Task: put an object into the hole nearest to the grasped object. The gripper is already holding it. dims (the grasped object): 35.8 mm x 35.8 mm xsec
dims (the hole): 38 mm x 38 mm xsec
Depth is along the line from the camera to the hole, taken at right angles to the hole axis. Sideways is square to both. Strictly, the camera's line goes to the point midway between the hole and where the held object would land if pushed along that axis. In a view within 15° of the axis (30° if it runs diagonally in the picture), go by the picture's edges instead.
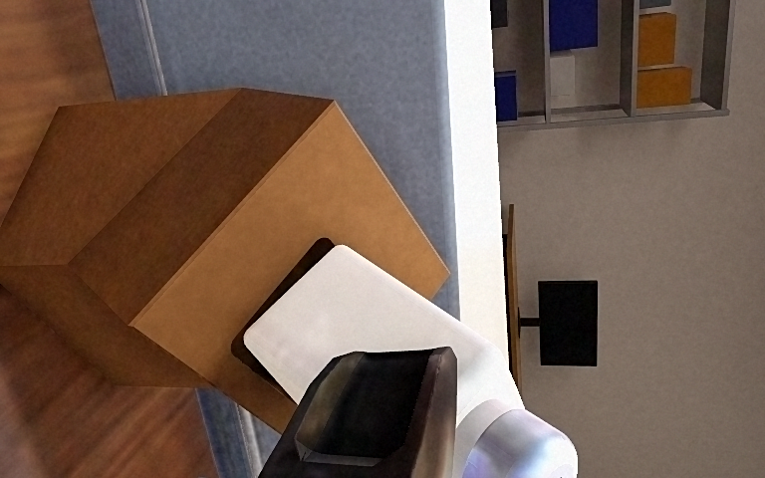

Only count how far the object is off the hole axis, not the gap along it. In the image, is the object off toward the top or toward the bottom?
Top
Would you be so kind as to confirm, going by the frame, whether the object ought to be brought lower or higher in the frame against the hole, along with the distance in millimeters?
Lower, 0.8 mm
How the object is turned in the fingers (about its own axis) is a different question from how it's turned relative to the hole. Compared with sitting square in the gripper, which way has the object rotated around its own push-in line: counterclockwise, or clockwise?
It has rotated clockwise, by 4.0 degrees.
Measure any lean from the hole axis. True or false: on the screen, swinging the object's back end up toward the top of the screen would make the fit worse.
False
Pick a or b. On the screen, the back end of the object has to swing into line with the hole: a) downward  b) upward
b
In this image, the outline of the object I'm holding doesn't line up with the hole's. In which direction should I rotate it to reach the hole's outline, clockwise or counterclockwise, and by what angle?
Counterclockwise, 6.4°.
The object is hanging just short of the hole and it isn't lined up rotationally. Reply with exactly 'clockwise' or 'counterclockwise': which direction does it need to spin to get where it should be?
counterclockwise
